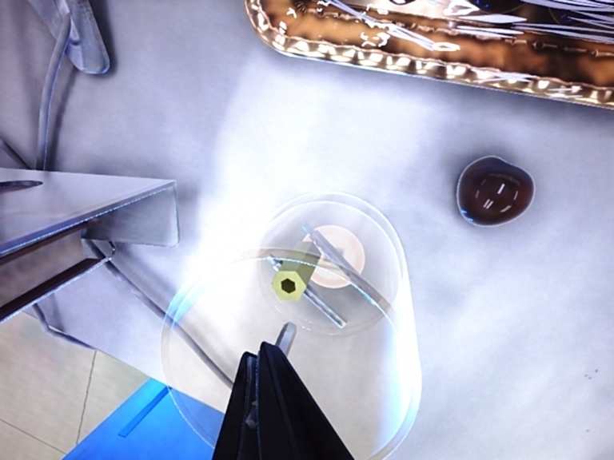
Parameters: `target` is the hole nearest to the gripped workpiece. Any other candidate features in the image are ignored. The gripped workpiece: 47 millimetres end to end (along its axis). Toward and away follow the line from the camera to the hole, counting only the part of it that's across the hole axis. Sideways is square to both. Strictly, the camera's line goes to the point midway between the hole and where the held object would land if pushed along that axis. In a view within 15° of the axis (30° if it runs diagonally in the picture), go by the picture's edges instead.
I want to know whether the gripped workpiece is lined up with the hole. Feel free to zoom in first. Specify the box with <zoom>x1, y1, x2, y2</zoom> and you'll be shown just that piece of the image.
<zoom>240, 260, 350, 370</zoom>
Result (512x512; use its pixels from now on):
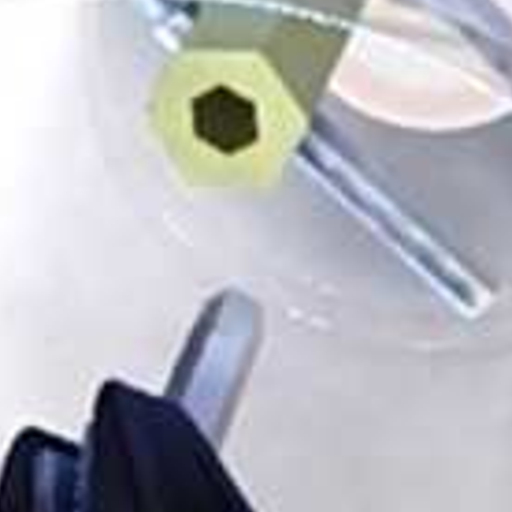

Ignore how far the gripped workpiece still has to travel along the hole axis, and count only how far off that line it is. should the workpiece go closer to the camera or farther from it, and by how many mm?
closer to the camera, 10 mm

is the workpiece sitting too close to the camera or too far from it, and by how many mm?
too far from the camera, 10 mm

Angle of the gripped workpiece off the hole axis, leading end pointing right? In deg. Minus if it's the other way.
-1

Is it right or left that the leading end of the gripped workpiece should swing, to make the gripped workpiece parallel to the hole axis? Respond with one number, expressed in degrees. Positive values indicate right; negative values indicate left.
+1

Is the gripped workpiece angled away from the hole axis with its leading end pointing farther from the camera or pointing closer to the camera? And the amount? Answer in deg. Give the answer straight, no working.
Closer, 1°
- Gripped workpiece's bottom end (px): (234, 316)
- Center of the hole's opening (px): (224, 120)
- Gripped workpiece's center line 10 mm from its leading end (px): (205, 388)
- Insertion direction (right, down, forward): [0.20, -0.30, 0.93]
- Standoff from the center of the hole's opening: 11 mm
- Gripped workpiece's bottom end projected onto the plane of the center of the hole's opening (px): (264, 250)
